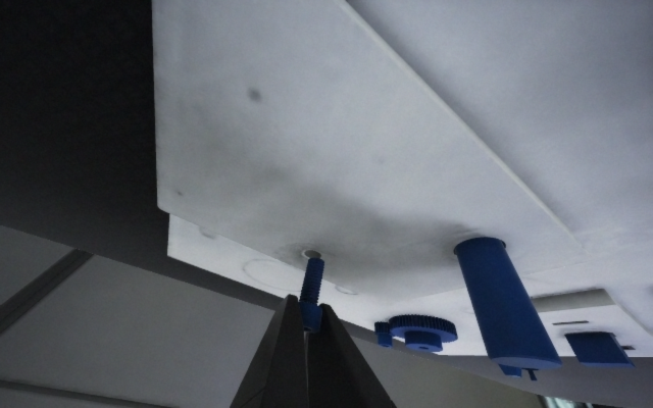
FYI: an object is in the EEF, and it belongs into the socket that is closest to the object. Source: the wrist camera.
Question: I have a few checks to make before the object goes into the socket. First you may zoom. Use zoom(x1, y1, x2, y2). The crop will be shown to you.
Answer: zoom(260, 220, 390, 350)
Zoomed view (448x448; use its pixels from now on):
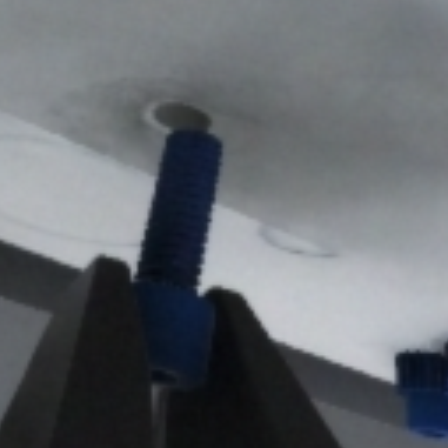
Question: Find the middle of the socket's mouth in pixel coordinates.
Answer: (181, 119)
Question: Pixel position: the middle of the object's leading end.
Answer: (195, 143)
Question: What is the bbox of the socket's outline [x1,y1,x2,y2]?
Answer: [153, 104, 210, 133]
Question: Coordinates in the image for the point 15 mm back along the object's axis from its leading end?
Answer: (172, 255)
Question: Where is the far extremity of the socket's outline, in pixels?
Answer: (179, 132)
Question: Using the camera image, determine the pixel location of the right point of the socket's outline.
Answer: (210, 125)
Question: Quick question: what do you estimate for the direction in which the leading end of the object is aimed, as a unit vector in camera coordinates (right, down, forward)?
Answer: [0.15, -0.73, 0.67]
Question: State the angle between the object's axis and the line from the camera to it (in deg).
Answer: 64
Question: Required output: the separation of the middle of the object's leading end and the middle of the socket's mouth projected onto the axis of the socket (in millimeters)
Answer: 7.1
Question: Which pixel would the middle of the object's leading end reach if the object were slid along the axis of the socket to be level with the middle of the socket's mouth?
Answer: (204, 98)
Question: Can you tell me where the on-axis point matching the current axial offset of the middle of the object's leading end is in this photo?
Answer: (171, 162)
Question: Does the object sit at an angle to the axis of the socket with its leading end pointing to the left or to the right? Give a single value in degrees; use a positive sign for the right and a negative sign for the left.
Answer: 0
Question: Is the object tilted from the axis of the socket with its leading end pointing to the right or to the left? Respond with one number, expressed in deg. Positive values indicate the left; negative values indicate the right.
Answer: 0
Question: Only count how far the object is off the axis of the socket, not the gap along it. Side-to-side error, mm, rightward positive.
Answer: 2.6 mm
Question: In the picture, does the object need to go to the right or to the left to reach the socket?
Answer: It needs to go to the left.
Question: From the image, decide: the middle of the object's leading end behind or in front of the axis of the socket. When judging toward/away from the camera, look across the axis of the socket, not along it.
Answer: In front
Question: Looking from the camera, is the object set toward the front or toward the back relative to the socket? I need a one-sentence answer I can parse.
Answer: It is set toward the front.
